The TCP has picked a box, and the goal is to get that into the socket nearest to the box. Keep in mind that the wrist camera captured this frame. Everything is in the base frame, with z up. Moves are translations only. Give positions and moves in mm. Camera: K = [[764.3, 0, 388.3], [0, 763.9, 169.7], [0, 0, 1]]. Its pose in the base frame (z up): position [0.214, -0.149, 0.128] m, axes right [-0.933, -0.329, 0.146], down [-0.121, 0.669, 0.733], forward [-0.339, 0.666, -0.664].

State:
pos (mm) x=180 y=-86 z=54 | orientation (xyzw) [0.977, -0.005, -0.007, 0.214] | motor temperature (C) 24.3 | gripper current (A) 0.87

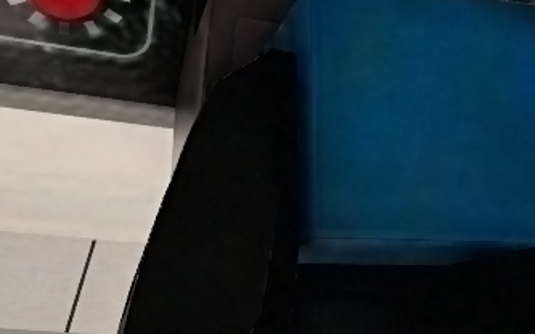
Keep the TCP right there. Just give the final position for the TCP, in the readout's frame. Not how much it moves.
x=180 y=-86 z=54

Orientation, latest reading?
[0.977, -0.005, -0.007, 0.214]
